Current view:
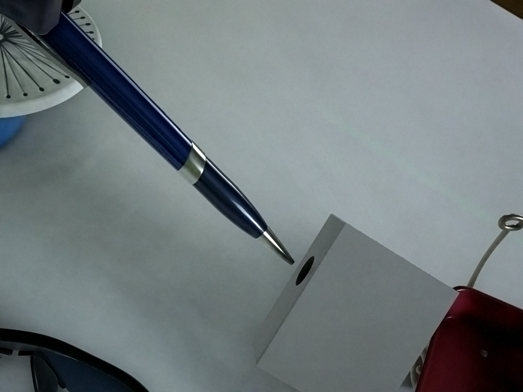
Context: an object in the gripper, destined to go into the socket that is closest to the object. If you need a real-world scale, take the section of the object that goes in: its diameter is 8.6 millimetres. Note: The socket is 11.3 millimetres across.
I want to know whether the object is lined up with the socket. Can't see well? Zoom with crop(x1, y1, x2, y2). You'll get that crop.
crop(210, 190, 340, 320)
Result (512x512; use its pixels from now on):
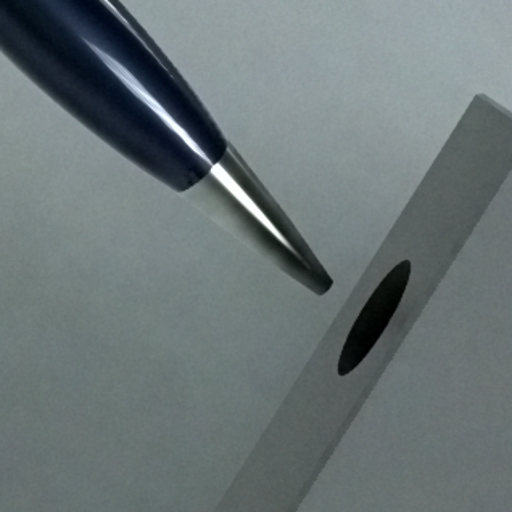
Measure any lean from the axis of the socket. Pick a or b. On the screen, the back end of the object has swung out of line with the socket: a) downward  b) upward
b
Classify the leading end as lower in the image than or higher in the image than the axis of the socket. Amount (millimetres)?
0.0 mm
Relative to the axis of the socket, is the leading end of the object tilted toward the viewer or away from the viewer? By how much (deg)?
away, 11 deg
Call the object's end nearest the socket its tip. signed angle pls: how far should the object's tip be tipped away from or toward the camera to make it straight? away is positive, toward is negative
-11°
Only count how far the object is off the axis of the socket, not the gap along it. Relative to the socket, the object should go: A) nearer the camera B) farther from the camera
A
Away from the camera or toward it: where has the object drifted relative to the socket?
Away from it
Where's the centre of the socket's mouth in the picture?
(374, 317)
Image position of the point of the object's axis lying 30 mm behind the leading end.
(86, 53)
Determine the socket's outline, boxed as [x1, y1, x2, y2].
[337, 260, 410, 375]
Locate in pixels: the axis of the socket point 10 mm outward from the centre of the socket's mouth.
(274, 257)
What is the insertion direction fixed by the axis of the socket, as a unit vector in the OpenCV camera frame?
[0.85, 0.52, 0.12]
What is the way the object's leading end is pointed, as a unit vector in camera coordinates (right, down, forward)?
[0.68, 0.68, 0.28]
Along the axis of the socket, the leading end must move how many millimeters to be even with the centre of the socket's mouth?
3.6 mm
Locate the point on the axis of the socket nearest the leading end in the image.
(338, 295)
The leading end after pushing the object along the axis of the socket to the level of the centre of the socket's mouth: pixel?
(360, 308)
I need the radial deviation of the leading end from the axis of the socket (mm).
6.2 mm
